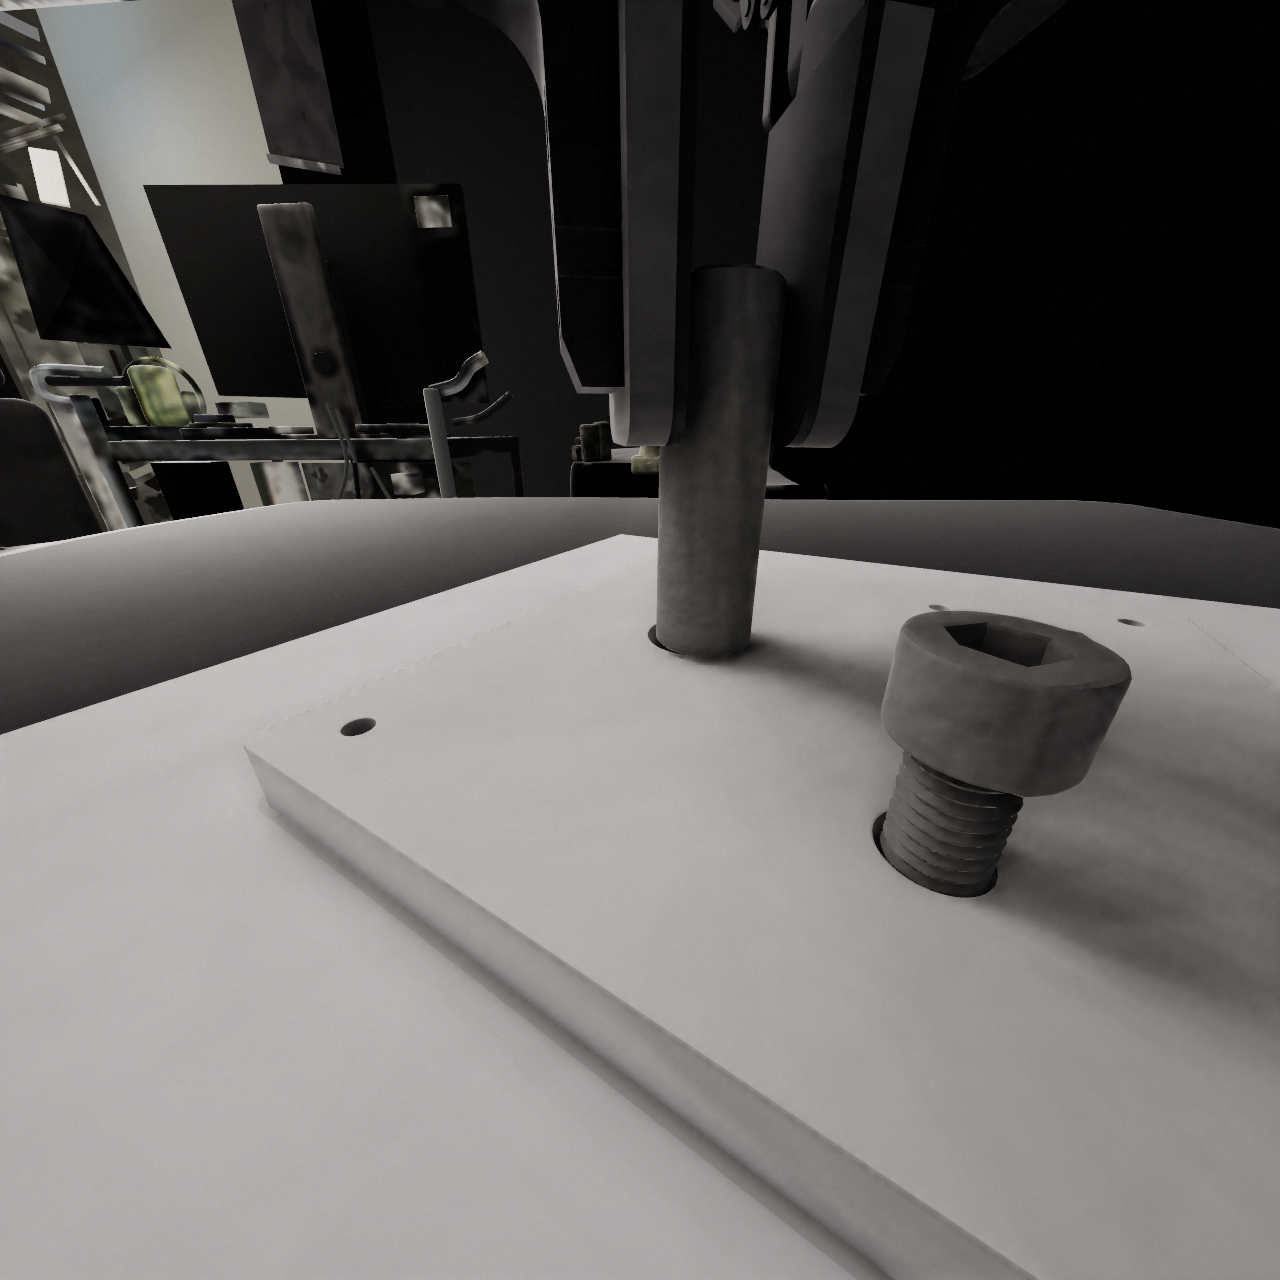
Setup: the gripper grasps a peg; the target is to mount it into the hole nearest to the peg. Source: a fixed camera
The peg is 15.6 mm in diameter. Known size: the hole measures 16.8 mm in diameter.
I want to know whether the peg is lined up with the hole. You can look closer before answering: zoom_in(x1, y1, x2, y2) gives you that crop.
zoom_in(360, 210, 970, 820)
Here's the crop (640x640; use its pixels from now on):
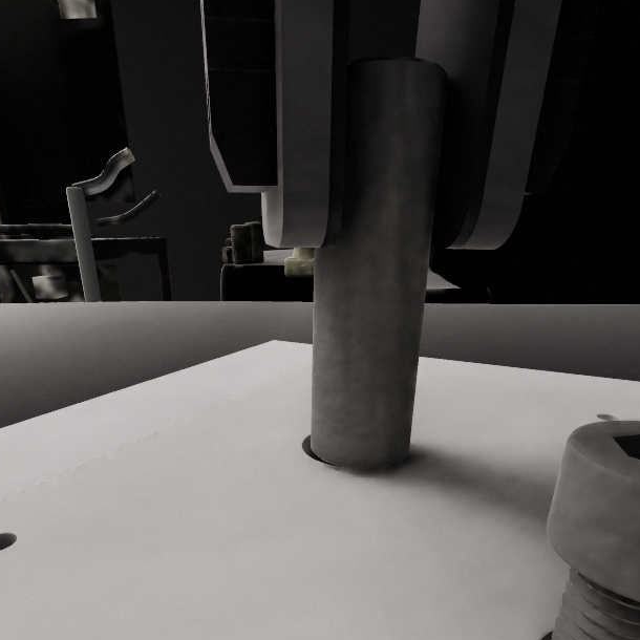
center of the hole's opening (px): (353, 444)
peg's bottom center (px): (359, 449)
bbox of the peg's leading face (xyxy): [310, 432, 408, 470]
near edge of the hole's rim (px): (351, 467)
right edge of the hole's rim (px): (405, 447)
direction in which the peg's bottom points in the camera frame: [0.00, 0.92, 0.39]
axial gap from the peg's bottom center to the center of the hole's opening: 0 mm
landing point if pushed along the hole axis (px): (359, 451)

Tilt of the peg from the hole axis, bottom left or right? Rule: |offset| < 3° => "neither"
neither

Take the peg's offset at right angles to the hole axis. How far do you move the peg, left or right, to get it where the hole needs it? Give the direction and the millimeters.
1 mm left

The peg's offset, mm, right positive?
1 mm

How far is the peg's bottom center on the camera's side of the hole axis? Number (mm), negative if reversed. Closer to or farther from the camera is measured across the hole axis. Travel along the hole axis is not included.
3

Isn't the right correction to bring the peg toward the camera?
No

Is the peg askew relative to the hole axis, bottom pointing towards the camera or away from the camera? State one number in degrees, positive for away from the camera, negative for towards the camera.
-1

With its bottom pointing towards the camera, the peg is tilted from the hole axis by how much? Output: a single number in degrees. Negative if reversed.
1
